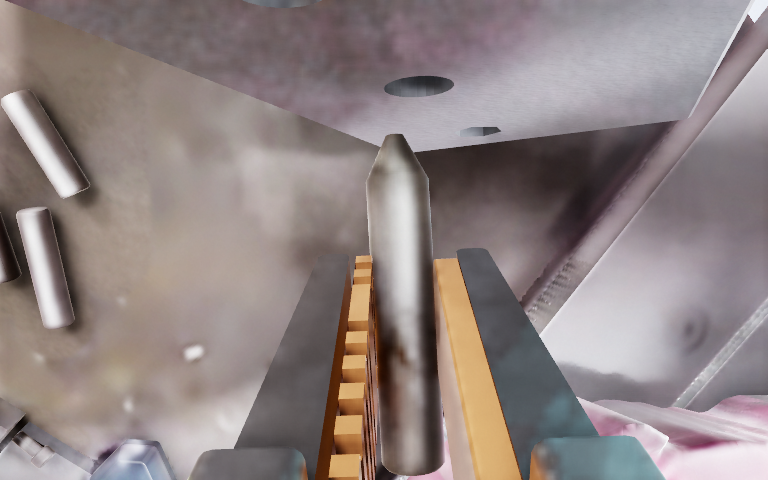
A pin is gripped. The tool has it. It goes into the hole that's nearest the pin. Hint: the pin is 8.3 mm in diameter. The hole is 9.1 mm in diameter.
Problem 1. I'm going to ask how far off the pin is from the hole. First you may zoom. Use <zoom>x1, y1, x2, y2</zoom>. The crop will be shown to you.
<zoom>80, 0, 500, 420</zoom>
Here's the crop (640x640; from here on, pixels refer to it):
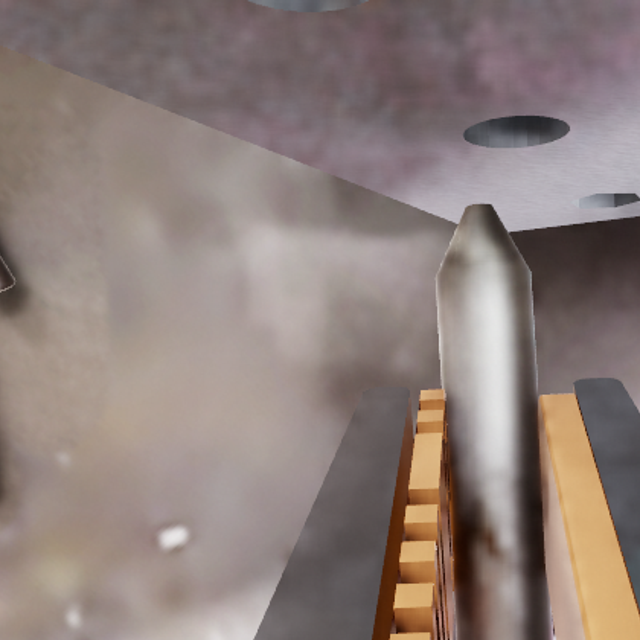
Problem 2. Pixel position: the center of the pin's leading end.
(479, 206)
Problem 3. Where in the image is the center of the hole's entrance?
(516, 132)
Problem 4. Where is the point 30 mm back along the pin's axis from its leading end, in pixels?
(499, 548)
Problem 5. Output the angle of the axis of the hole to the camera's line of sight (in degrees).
73°
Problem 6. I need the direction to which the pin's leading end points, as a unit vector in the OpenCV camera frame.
[-0.06, -1.00, 0.03]
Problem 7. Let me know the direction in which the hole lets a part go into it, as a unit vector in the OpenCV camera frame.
[-0.04, -1.00, 0.02]
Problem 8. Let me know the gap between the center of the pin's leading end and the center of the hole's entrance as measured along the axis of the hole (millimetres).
5.7 mm
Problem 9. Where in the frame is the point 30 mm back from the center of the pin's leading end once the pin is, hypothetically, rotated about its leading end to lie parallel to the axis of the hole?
(494, 548)
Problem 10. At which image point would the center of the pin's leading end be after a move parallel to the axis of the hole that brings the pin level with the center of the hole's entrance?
(476, 142)
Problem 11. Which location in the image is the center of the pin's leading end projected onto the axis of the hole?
(519, 199)
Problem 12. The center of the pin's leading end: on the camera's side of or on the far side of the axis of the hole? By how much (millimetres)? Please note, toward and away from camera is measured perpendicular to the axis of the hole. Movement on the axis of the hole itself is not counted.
Far side, 2.2 mm
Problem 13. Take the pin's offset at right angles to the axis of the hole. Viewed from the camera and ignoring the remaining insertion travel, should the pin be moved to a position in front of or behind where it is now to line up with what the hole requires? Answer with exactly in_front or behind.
in_front
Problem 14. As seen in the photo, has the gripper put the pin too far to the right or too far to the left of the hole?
It has put it too far to the left.
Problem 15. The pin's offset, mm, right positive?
-3.5 mm
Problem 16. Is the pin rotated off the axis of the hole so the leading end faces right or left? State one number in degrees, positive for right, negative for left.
-1
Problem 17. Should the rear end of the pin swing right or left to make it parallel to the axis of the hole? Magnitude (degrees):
Left, 1°
